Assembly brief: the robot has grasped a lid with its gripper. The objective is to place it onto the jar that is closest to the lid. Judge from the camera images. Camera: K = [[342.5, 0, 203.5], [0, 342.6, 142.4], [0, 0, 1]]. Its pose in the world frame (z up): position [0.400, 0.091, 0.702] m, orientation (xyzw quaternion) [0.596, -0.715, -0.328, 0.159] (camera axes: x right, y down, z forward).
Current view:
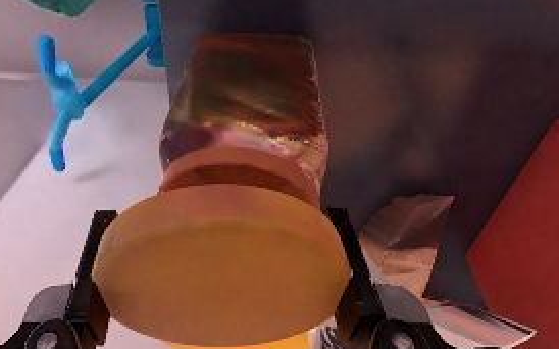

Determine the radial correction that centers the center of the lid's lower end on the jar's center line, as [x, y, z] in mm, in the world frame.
[-22.5, 2.4, 0.0]
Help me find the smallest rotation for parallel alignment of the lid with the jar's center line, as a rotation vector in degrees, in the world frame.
[-9, 0, 0]
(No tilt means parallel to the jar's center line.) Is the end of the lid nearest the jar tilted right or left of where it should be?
left
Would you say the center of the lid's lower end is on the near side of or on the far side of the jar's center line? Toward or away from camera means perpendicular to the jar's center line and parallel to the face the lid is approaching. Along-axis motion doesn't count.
near side
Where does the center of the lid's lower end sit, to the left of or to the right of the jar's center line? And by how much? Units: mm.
left, 4 mm
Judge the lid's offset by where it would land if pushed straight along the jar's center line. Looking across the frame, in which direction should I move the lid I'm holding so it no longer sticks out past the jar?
To the right.
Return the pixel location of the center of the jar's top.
(235, 220)
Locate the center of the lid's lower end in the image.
(219, 265)
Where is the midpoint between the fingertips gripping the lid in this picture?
(218, 206)
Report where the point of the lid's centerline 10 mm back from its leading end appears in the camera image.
(220, 295)
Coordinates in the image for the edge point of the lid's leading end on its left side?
(100, 262)
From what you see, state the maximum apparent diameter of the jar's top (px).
168 px
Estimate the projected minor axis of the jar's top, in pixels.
100 px
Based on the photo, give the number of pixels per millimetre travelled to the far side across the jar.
1.3
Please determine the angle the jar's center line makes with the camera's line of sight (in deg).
54.3 degrees
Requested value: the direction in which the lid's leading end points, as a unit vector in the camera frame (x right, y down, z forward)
[0.01, -0.64, 0.77]
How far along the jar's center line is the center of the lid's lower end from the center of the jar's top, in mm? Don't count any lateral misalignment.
35 mm
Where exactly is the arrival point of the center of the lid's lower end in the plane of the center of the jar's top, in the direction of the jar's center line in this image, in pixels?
(230, 186)
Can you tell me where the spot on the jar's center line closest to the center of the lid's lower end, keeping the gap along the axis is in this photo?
(226, 297)
